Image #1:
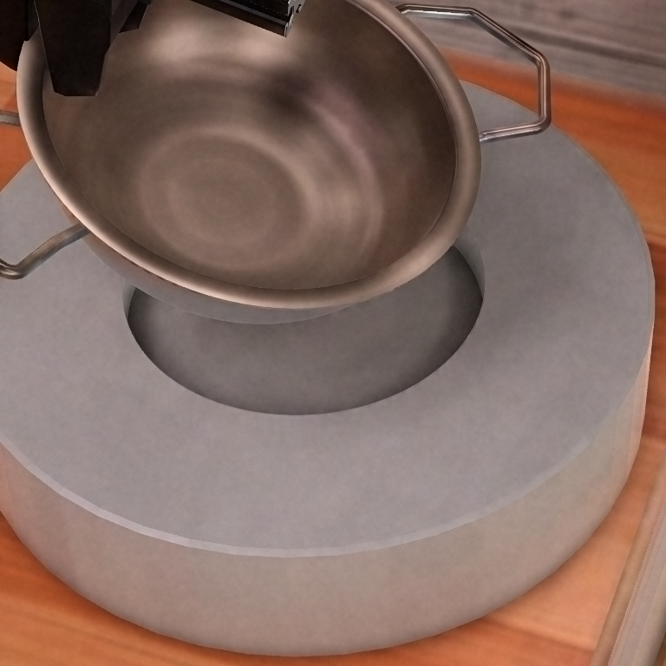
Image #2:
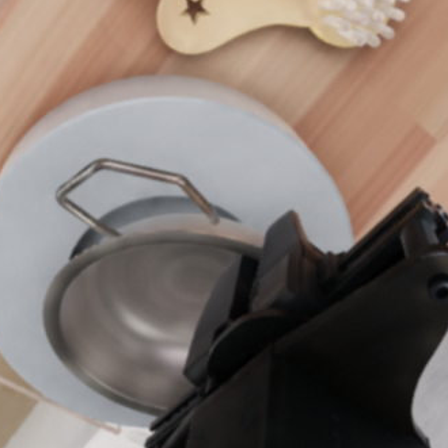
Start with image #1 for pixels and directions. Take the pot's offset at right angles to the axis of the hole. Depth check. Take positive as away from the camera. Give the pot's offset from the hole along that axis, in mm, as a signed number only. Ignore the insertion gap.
+6.8
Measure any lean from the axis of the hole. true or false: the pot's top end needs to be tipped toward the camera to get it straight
false
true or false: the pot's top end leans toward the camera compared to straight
true
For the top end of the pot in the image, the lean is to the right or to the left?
right
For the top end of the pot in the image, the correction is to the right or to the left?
left
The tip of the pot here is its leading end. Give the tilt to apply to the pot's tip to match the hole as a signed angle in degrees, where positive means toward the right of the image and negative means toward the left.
+16°
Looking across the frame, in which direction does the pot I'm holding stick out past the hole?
To the left.
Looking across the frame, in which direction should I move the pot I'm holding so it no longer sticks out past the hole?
To the right.
